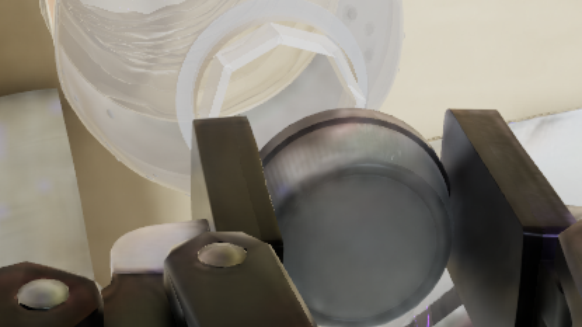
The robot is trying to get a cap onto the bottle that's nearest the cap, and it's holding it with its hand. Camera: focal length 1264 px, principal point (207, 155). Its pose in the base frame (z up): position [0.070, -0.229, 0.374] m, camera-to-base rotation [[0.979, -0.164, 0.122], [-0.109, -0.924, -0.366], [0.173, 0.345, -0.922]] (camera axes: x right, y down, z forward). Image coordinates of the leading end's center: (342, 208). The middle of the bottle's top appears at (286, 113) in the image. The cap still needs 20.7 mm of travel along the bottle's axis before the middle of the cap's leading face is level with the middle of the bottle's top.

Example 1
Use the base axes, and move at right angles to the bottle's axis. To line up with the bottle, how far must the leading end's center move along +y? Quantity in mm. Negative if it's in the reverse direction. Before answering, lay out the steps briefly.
Move right ≈ -3.2 mm, along [0.99, -0.11, 0.00]
Move down in the image ≈ -7.1 mm, along [-0.11, -0.99, 0.00]
y: -3.2 × -0.11 + -7.1 × -0.99 = 7.4 mm
Final answer: 7.4
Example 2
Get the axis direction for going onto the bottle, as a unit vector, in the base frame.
[0.00, 0.00, -1.00]
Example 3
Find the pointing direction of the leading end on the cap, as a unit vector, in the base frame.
[0.10, 0.06, -0.99]
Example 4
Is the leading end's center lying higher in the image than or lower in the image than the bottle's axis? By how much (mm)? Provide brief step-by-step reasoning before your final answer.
Leading end at (342, 208), bottle at (286, 113)
Gap along the axis ≈ 20.7 mm
Pushed straight on, it lands at (306, 156)
Its miss has a component of 44.1 px down in the image
Scale that way ≈ 6.23 px/mm
Offset = 44.1 / 6.23 = 7.1 mm
Final answer: Lower, 7.1 mm
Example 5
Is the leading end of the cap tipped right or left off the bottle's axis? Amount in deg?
Right, 5°
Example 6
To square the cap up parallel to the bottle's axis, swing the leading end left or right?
Left
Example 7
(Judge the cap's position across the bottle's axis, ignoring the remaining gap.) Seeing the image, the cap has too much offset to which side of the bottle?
The right
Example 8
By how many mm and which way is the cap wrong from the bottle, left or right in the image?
3.2 mm right
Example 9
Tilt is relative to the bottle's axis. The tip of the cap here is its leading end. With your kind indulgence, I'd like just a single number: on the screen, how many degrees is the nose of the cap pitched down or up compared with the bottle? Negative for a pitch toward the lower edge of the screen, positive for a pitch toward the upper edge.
+4°
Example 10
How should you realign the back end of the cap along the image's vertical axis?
Tilt it up
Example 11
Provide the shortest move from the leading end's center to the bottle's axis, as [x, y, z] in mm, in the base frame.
[-2.4, 7.4, 0.0]
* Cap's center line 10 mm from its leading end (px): (356, 243)
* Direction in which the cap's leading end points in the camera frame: [-0.08, -0.42, 0.91]
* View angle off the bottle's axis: 23°
